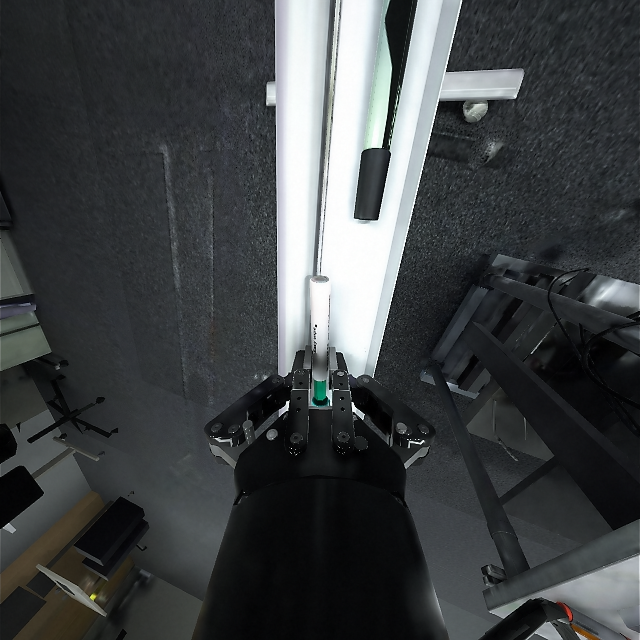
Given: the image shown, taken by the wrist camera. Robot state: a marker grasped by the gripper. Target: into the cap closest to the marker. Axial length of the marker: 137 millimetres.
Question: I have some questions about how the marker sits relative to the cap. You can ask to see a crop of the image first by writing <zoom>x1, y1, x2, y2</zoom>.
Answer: <zoom>270, 330, 370, 430</zoom>
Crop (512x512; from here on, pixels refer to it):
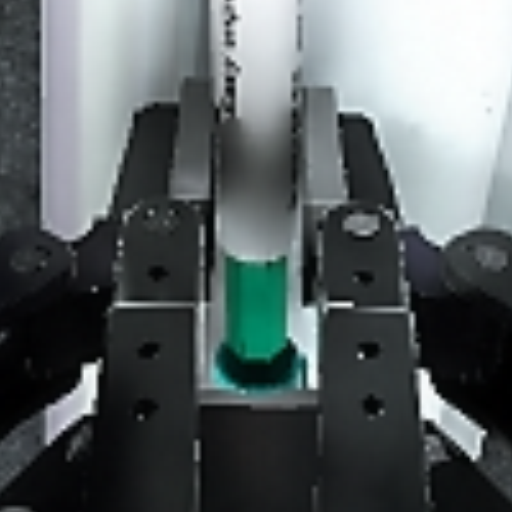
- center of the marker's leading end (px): [256, 334]
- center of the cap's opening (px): [257, 358]
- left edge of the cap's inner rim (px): [222, 358]
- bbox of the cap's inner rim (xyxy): [222, 332, 293, 386]
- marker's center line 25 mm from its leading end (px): [256, 255]
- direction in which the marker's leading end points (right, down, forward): [0.00, 0.84, 0.54]
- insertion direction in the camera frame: [0.00, 0.92, 0.40]
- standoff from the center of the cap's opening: 3 mm
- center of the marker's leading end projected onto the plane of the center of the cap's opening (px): [256, 344]
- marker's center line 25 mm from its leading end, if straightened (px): [257, 242]
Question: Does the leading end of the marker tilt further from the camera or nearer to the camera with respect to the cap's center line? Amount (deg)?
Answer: 9° further
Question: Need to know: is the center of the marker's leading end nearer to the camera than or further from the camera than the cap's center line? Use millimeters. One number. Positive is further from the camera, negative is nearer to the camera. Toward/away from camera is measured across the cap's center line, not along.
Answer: 4
